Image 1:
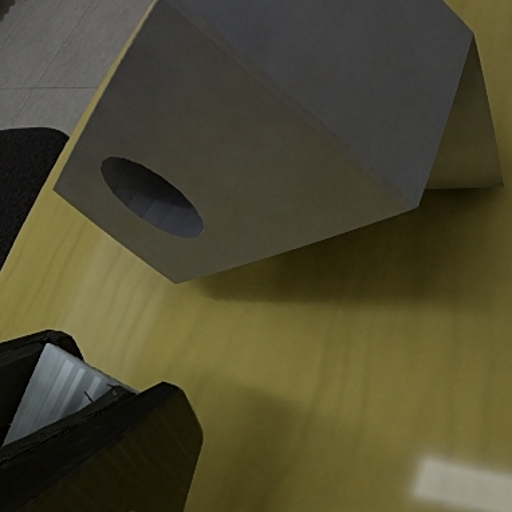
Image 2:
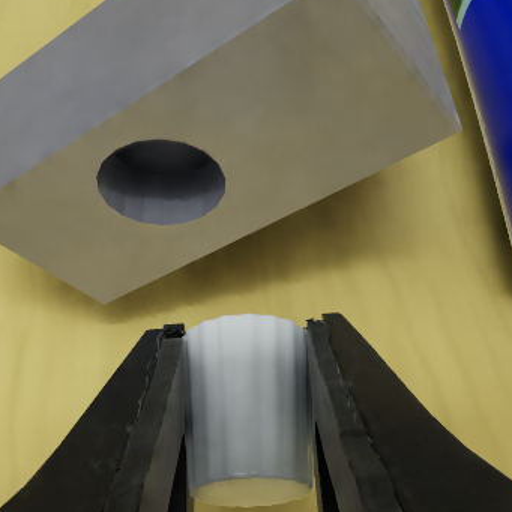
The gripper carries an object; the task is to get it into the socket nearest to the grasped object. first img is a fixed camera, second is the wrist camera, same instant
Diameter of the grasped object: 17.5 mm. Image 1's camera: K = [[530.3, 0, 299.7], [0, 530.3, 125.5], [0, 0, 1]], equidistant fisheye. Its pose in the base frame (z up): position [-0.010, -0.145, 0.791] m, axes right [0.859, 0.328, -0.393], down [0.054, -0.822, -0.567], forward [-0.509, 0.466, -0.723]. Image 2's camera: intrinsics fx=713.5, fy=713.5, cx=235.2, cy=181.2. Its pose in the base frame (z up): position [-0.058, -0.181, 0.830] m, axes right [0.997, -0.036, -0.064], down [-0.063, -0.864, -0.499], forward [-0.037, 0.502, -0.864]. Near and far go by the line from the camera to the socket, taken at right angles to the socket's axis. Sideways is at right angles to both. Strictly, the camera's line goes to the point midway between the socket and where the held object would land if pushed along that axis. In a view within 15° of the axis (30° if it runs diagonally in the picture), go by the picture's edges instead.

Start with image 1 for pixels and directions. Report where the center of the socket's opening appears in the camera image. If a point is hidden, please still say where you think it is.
(150, 199)
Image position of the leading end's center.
(104, 373)
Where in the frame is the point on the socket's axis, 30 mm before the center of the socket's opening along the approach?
(49, 348)
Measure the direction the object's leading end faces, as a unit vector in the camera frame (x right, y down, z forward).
[0.37, -0.75, 0.55]
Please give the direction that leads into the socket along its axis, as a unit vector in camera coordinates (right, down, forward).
[0.40, -0.69, 0.61]
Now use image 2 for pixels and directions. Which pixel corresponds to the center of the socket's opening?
(161, 185)
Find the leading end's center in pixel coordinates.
(244, 340)
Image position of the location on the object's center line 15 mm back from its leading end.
(249, 456)
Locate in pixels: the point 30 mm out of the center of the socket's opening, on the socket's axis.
(151, 353)
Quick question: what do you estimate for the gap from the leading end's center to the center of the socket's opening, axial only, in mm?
28.9 mm
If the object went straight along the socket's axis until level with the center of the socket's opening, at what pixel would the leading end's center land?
(239, 179)
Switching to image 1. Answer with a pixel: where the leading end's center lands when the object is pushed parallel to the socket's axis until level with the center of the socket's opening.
(206, 211)
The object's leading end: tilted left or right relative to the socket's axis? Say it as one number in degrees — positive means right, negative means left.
-4
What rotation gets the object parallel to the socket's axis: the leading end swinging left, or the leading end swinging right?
Right
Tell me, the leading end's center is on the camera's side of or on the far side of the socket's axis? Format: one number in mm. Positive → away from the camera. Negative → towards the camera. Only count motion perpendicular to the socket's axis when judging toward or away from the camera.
-9.3
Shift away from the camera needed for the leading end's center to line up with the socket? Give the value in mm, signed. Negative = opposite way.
+9.3
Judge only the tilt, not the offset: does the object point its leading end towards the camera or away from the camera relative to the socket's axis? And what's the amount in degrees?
Towards, 3°
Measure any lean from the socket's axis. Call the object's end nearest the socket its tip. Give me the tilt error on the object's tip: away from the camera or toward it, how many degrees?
Toward the camera, 3°
